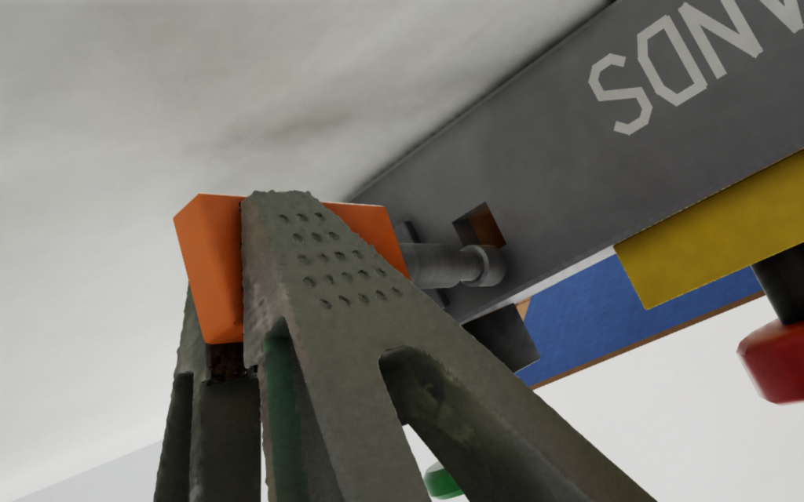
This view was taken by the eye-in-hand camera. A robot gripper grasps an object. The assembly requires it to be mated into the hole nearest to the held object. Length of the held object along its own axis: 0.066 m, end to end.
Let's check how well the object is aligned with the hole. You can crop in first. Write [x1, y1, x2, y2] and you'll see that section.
[380, 140, 610, 370]
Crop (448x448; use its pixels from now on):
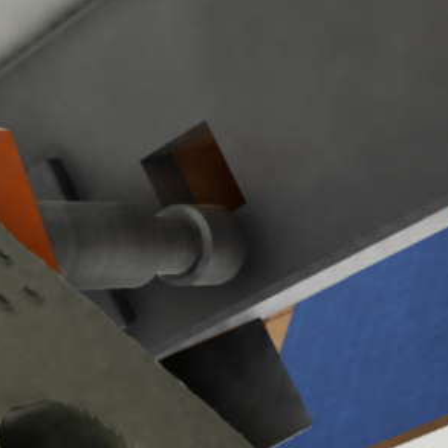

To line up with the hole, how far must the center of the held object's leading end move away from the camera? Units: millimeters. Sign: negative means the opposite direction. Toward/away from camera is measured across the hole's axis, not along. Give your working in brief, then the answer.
Leading end at [216, 244], hole at [192, 181]
Gap along the axis ≈ 1.0 mm
Pushed straight in, it lands at [222, 243]
Its miss has a component of 11.4 px towards the camera
Scale that way ≈ 8.2 px/mm
Offset = 11.4 / 8.2 = 1.4 mm
Final answer: 1.4

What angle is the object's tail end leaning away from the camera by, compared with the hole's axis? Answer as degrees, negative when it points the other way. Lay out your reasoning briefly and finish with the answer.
If it were straight, the object would be seen about 34° from end-on
It's seen about 36° from end-on
Its tail end leans 36 - 34 = 2° away from the camera, so its leading end points towards the camera
Final answer: 2

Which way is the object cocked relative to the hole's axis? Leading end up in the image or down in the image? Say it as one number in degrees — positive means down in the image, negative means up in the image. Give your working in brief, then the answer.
Leading end at [216, 244]
20 mm back along its center line: [85, 245]
If it were straight, that would be at [97, 283]
The difference has a component of 39.3 px up in the image
At about 11.0 px/mm, that's 39.3 / 11.0 = 3.6 mm
Its tail end leans asin(3.6 / 20) = 10° that way, so its leading end points down in the image
Final answer: 10

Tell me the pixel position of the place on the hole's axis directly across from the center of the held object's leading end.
[186, 182]
